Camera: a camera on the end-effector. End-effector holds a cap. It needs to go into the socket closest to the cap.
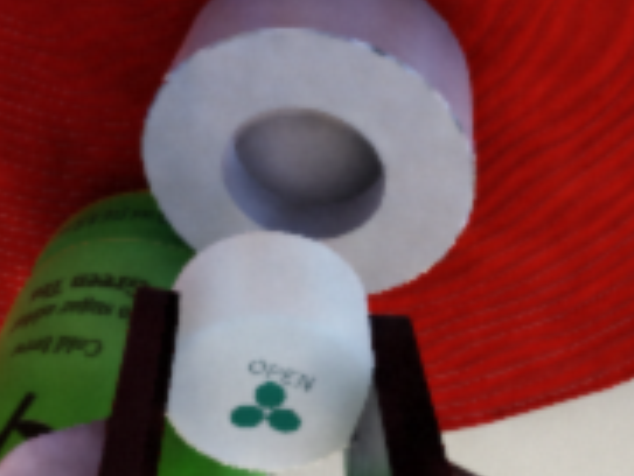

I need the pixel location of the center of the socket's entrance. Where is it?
(301, 176)
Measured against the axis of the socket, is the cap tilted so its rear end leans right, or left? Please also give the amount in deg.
Right, 10 degrees
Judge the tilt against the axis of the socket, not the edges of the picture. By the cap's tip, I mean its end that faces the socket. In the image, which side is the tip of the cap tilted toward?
Left
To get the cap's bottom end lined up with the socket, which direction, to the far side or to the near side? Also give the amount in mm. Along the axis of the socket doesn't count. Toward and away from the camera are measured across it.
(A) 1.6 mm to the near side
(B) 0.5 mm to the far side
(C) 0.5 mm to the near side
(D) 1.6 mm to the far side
D
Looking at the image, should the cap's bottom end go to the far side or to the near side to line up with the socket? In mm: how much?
Far side, 1.6 mm
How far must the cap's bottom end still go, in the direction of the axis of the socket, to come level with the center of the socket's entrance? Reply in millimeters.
34.0 mm
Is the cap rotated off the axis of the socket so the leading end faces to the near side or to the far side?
Far side
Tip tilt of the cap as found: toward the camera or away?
As found, the tip is tilted 5° away from the camera.
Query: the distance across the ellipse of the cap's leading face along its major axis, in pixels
196 px
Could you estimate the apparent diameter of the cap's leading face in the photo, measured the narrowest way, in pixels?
151 px
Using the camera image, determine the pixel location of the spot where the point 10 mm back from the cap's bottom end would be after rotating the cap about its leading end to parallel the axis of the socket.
(255, 359)
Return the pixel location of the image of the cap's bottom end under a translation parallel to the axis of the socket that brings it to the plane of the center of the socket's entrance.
(299, 169)
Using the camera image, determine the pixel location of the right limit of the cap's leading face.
(363, 320)
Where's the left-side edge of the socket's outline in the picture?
(221, 156)
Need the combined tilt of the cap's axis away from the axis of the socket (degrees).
11 degrees
